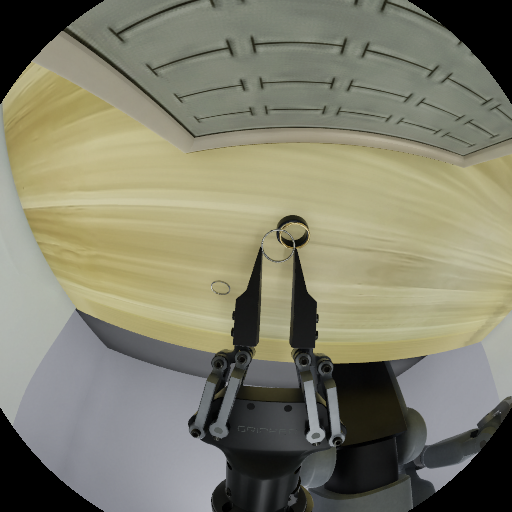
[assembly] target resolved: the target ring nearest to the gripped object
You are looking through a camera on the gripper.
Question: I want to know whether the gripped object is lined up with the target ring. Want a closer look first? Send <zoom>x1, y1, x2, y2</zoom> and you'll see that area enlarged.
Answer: <zoom>210, 190, 330, 310</zoom>
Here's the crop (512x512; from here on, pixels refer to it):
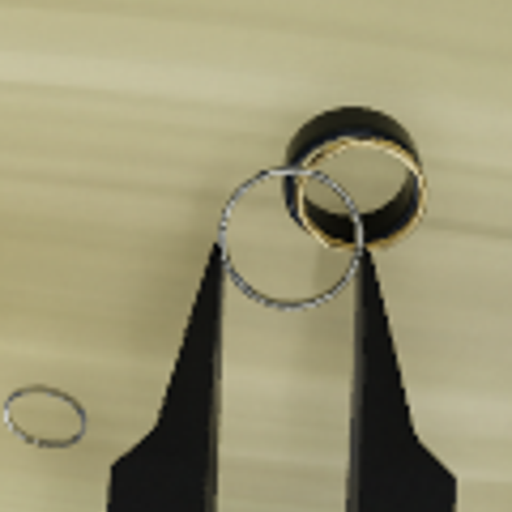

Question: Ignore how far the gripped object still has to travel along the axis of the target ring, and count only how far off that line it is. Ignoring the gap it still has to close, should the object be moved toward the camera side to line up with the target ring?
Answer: No

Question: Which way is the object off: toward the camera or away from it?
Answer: Toward the camera, 3.5 mm.

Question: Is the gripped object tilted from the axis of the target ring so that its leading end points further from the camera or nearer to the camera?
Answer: Further

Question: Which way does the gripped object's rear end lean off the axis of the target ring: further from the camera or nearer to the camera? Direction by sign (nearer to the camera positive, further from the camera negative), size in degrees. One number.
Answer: 25

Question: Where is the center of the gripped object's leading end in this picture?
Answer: (290, 237)

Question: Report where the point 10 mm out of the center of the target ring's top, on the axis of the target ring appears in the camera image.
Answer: (366, 236)

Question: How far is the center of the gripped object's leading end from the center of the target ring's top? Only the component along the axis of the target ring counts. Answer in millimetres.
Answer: 14.0 mm

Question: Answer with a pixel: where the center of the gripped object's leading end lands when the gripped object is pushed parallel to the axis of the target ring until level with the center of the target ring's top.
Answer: (290, 186)

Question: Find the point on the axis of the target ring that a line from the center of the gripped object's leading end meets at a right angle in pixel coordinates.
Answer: (368, 251)
